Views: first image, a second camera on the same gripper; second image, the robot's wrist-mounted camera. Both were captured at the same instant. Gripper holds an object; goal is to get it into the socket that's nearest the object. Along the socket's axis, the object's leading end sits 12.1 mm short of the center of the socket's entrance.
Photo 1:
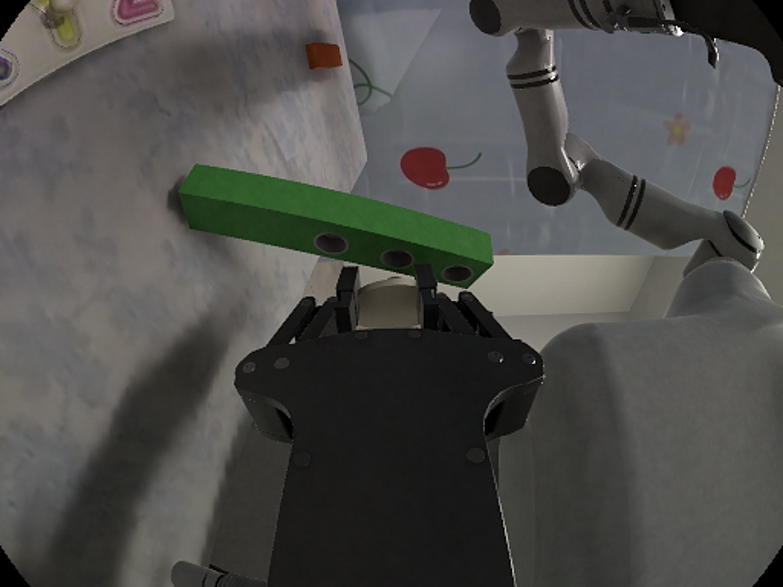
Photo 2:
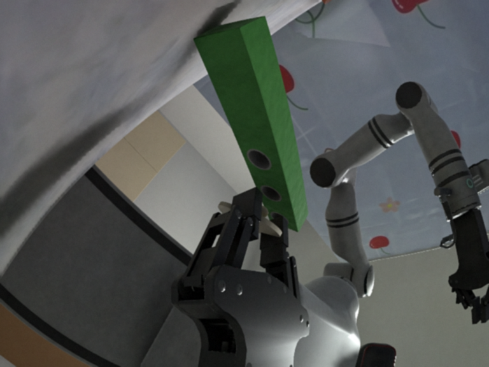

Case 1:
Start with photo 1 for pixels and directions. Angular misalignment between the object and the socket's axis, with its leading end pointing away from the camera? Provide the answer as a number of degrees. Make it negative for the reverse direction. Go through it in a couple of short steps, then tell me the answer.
If it were straight, the object would be seen about 59° from end-on
It's seen about 59° from end-on
Its back end leans 59 - 59 = 0°
Answer: 0
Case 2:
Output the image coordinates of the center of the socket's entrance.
(397, 259)
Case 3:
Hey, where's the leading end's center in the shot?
(395, 279)
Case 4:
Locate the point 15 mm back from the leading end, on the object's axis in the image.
(396, 307)
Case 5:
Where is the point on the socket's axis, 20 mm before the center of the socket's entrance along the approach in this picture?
(394, 294)
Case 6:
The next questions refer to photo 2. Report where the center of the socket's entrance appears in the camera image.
(270, 193)
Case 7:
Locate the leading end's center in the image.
(262, 206)
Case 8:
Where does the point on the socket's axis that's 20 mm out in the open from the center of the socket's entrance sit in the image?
(256, 215)
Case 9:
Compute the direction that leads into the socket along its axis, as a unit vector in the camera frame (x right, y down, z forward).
[0.54, -0.72, 0.43]
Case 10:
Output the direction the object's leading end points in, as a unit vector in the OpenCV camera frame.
[0.49, -0.79, 0.37]
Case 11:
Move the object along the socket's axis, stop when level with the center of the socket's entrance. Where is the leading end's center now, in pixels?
(270, 193)
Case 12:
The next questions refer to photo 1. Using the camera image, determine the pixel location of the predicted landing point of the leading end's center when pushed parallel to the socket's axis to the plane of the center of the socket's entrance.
(396, 259)
